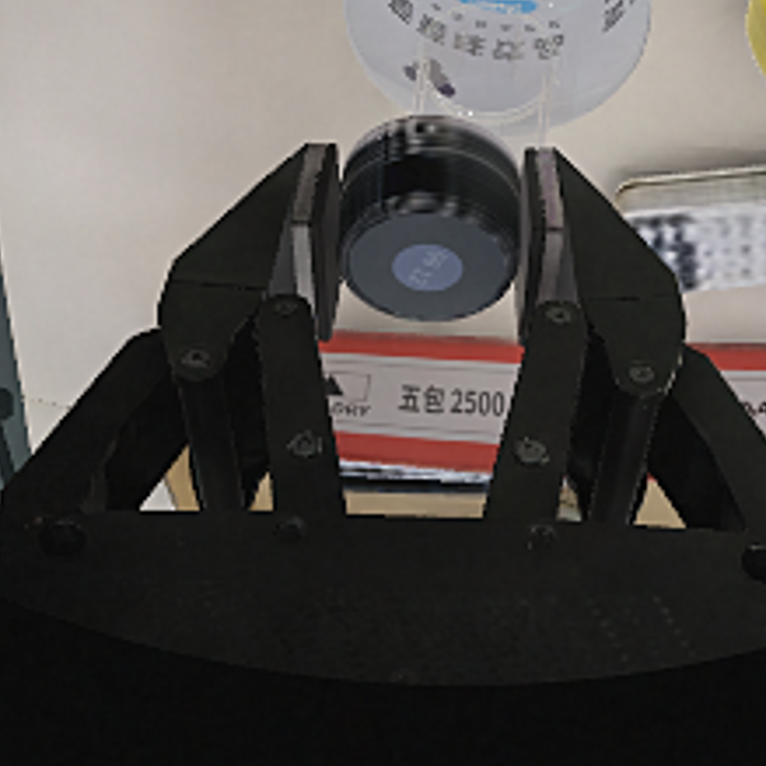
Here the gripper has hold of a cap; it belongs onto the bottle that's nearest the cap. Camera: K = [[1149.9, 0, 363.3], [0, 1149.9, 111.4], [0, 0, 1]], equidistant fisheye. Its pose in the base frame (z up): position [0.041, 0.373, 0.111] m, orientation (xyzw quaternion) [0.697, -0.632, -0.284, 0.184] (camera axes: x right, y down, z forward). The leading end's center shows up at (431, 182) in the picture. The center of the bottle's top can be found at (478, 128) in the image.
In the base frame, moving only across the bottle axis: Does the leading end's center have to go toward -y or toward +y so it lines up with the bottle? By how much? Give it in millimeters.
-y, 6.9 mm

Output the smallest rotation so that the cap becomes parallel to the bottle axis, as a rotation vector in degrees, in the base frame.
[-5, 2, 0]

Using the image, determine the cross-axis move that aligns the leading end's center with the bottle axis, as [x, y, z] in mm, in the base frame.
[5.7, -6.9, 0.0]

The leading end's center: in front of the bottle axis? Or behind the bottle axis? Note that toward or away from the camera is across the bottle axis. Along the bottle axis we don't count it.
Behind

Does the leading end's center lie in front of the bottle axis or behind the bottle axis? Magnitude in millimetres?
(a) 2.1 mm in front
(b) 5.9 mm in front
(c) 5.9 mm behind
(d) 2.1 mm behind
c

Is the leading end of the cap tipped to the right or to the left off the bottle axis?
Left

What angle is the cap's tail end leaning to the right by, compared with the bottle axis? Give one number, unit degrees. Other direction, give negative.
5

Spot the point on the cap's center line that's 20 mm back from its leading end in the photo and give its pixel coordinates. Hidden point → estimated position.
(426, 266)

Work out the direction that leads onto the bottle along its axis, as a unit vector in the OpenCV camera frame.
[0.16, -0.62, 0.77]

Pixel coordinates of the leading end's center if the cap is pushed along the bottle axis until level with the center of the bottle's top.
(437, 147)

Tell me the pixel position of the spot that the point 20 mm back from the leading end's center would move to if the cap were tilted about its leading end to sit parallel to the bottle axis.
(416, 263)
